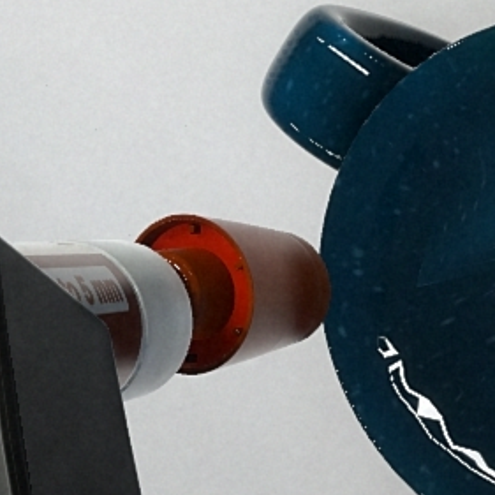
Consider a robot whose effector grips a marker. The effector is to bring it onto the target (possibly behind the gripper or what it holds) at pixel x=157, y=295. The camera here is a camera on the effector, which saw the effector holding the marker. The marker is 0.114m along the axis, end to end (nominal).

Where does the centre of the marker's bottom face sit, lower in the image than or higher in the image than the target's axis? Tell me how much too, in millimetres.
lower, 2 mm
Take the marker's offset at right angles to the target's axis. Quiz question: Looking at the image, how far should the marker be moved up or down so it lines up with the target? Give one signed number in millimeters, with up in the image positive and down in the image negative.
+2 mm
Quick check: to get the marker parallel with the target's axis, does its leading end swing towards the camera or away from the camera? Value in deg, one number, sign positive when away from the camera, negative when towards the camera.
-17
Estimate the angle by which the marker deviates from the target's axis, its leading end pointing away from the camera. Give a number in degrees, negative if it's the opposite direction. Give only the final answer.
17
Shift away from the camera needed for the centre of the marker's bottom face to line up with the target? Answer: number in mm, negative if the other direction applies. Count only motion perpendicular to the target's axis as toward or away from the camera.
-3
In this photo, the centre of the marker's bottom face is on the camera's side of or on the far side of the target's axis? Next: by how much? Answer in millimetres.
far side, 3 mm
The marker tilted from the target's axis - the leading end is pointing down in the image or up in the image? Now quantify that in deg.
up, 1°
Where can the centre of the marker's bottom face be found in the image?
(118, 319)
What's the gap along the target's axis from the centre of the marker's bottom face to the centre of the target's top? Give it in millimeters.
4 mm
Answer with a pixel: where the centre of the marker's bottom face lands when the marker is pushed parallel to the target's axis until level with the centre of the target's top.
(138, 317)
